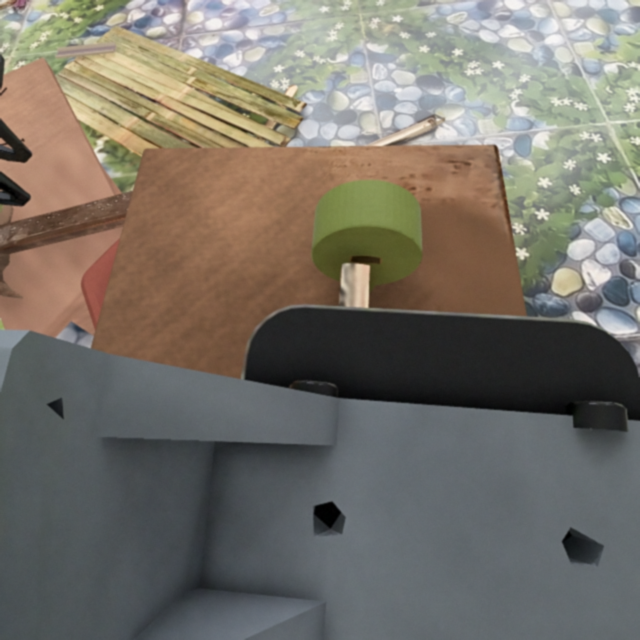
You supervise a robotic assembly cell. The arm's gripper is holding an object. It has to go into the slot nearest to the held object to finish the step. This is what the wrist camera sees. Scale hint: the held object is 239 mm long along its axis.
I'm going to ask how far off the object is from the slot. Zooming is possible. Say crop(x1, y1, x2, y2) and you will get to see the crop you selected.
crop(300, 230, 400, 330)
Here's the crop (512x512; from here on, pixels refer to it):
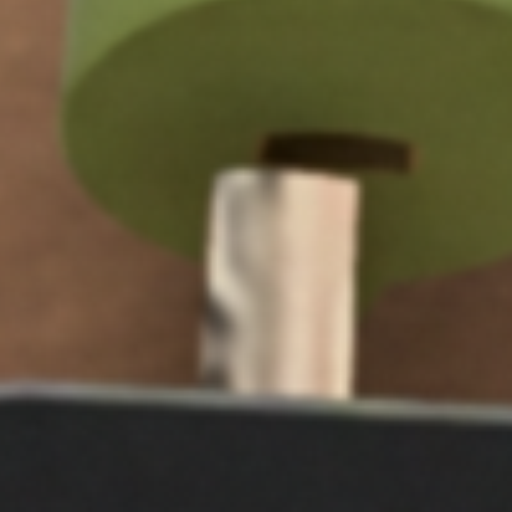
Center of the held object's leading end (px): (285, 186)
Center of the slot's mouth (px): (337, 150)
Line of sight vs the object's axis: 59 degrees
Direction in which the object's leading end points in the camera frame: [0.07, -0.91, 0.40]
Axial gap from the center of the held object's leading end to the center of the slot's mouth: 5 mm
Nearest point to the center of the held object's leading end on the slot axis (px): (336, 202)
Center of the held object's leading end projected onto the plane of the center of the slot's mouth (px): (287, 134)
